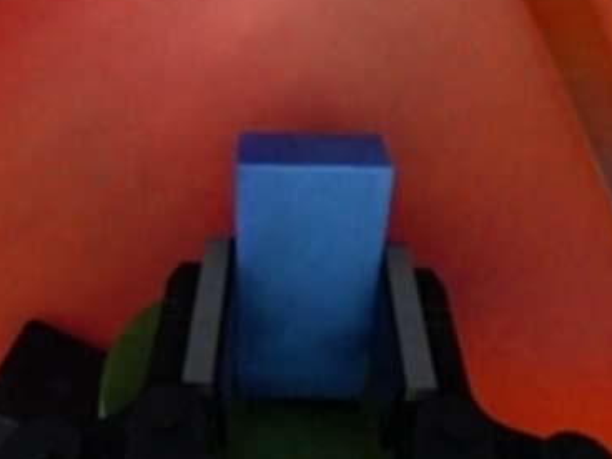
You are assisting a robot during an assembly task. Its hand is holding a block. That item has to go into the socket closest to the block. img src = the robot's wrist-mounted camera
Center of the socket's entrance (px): (295, 379)
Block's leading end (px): (299, 376)
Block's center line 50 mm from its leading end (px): (308, 197)
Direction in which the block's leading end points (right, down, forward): [-0.03, 0.86, 0.51]
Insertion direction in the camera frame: [-0.18, 0.88, 0.44]
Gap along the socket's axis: 3.3 mm
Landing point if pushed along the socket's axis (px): (296, 386)
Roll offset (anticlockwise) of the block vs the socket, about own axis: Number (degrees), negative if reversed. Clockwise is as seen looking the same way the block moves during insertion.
+1
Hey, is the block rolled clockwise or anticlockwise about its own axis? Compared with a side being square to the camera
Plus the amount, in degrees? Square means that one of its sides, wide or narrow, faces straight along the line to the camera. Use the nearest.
Anticlockwise, 3°
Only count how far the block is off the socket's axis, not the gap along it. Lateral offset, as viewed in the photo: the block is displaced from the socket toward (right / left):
Right
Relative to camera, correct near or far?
Far
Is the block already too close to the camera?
Yes
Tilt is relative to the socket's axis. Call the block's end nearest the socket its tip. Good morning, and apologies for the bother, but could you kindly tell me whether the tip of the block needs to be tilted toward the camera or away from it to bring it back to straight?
Toward
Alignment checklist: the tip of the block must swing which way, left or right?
left
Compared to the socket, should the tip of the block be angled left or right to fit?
Left.
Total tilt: 10°
